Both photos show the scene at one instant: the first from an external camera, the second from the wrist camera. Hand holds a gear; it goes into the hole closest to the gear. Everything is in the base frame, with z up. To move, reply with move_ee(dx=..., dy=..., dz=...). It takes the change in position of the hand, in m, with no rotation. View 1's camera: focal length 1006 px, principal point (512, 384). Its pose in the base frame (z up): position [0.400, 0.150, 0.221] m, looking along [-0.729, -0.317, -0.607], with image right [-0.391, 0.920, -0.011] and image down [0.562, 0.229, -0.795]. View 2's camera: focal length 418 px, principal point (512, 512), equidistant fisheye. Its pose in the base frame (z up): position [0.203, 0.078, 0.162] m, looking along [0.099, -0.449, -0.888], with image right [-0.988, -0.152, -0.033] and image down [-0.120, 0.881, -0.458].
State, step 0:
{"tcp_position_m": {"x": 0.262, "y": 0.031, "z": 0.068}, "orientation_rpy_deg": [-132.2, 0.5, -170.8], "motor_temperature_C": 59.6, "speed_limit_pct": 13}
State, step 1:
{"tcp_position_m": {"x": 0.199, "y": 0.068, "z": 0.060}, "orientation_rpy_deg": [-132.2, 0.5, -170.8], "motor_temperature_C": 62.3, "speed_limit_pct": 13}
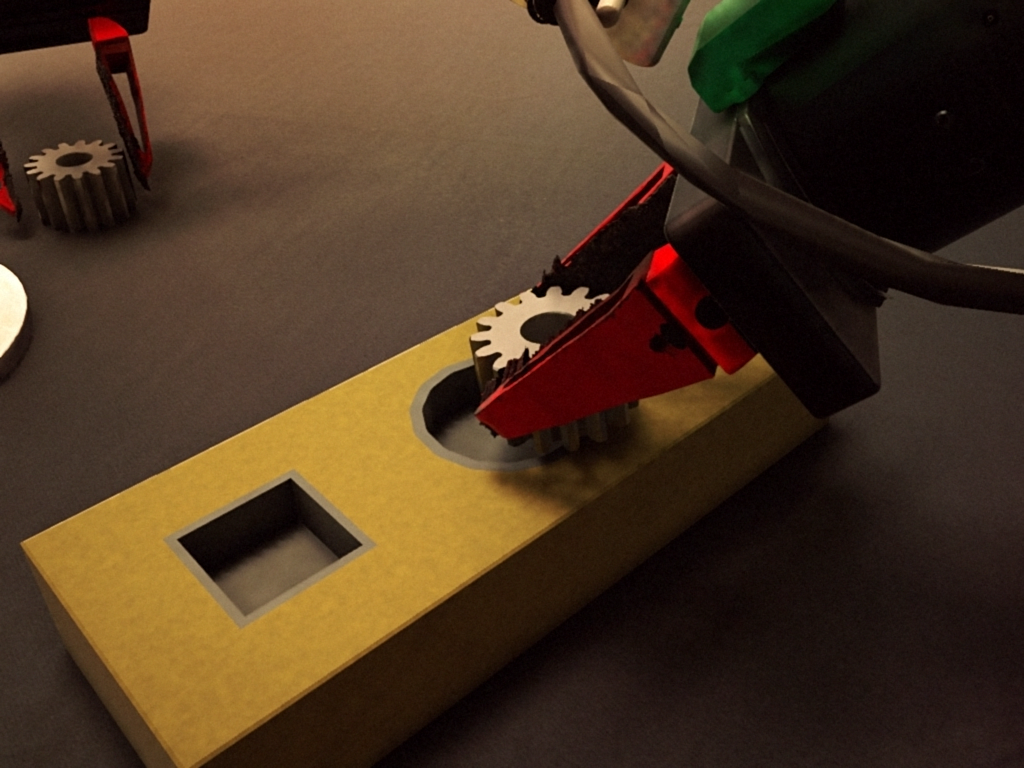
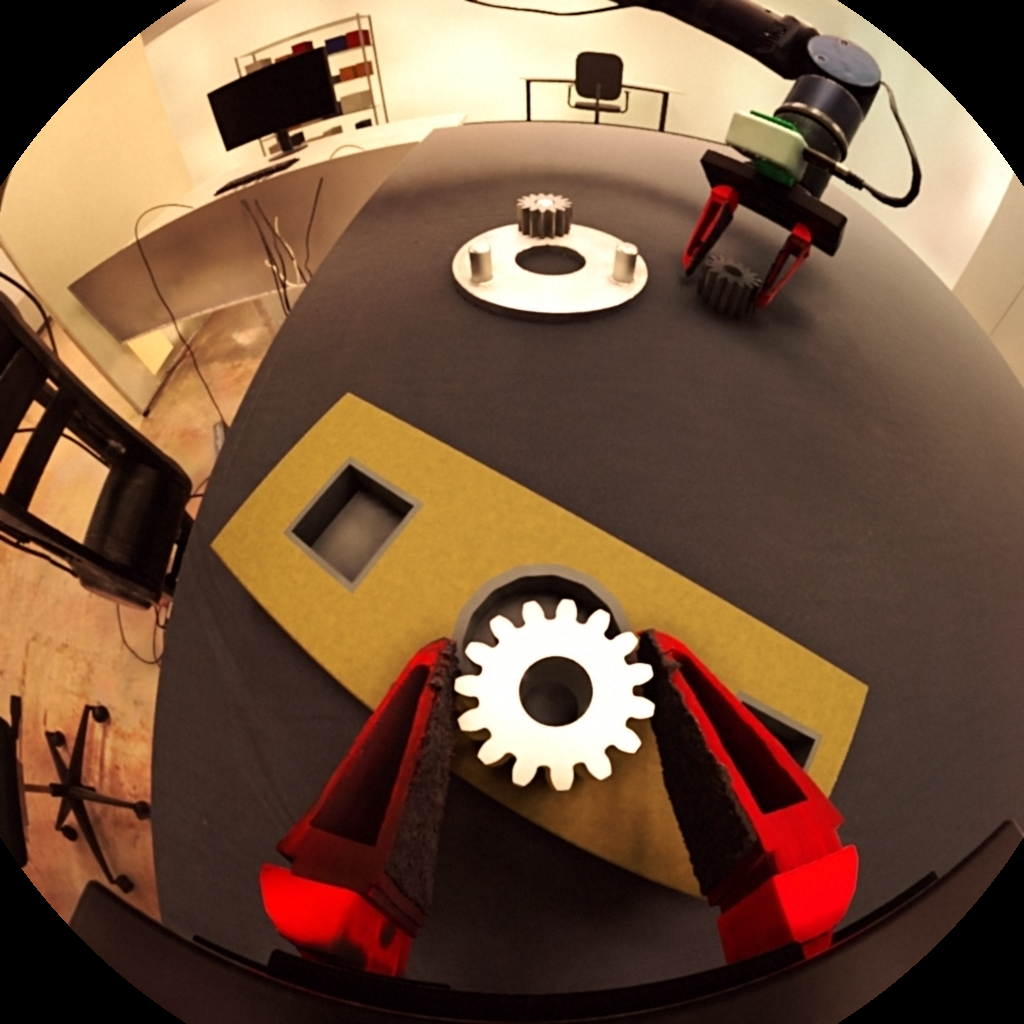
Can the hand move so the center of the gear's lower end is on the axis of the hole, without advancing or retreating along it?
move_ee(dx=0.004, dy=-0.016, dz=0.000)
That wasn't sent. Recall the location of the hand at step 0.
{"x": 0.262, "y": 0.031, "z": 0.068}
